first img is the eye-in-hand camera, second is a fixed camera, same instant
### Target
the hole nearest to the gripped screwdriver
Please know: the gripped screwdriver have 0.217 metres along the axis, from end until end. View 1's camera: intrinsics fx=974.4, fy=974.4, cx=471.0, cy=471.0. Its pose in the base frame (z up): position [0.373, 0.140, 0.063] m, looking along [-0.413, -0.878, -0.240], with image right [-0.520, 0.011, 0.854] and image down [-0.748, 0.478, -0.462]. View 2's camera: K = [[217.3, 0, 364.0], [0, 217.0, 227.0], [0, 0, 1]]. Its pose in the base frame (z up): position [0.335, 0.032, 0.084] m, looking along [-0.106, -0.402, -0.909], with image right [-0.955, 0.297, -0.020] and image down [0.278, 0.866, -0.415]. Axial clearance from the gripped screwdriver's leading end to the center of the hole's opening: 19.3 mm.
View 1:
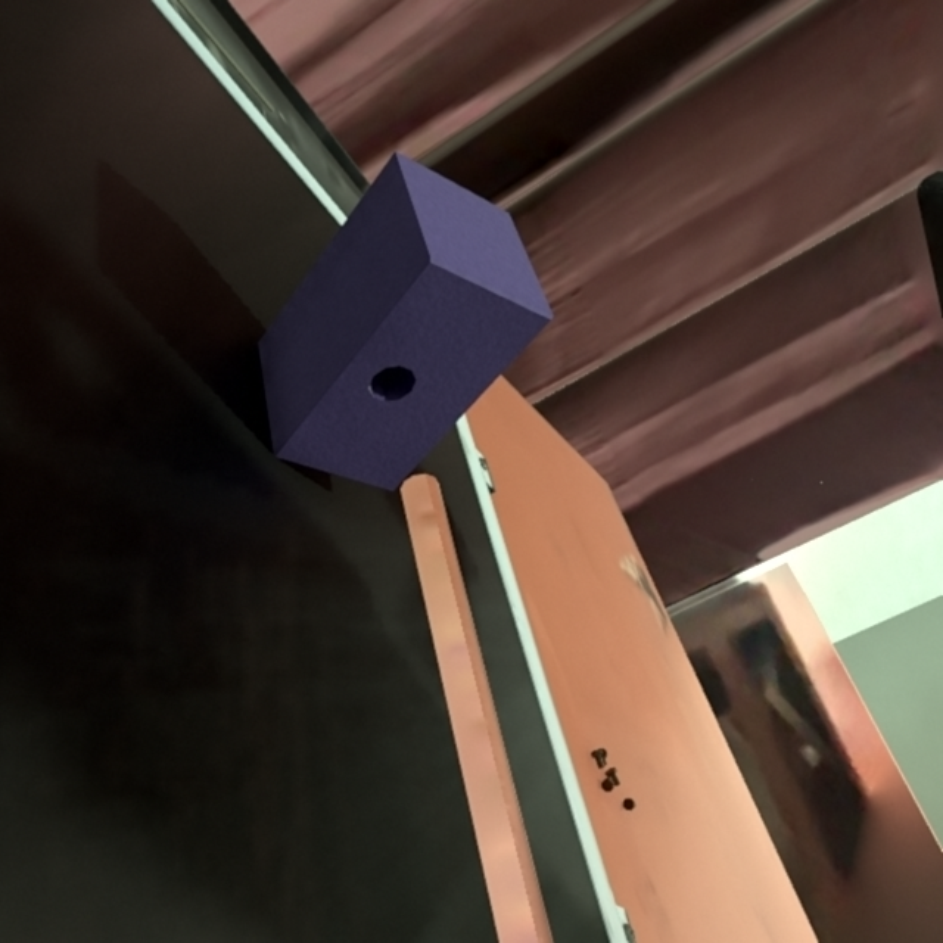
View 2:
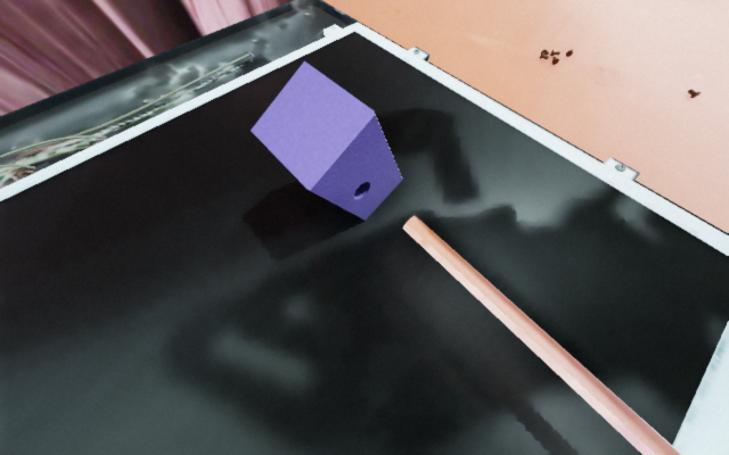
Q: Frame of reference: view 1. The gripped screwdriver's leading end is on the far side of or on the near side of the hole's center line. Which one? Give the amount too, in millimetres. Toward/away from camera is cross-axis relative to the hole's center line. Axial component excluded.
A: Far side, 4 mm
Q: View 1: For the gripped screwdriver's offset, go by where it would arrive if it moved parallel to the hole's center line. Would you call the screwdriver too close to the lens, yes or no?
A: No
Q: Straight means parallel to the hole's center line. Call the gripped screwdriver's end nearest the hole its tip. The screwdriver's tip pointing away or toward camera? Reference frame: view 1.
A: away
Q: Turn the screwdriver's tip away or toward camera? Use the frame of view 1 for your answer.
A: toward
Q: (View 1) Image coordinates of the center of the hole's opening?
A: (392, 384)
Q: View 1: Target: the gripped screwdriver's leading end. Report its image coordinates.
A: (419, 486)
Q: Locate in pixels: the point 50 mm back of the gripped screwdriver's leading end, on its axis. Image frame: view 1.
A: (497, 782)
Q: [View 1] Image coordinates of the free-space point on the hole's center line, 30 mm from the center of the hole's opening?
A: (429, 524)
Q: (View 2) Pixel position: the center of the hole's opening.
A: (362, 191)
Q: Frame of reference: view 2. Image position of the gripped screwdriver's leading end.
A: (408, 221)
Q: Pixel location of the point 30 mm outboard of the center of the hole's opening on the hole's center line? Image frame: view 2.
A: (426, 249)
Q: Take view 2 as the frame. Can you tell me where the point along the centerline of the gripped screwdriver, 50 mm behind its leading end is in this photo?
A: (547, 349)
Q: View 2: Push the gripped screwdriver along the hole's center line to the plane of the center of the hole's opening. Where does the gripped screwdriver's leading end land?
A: (370, 187)
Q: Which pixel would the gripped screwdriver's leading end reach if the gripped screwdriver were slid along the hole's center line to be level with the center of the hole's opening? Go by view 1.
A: (397, 400)
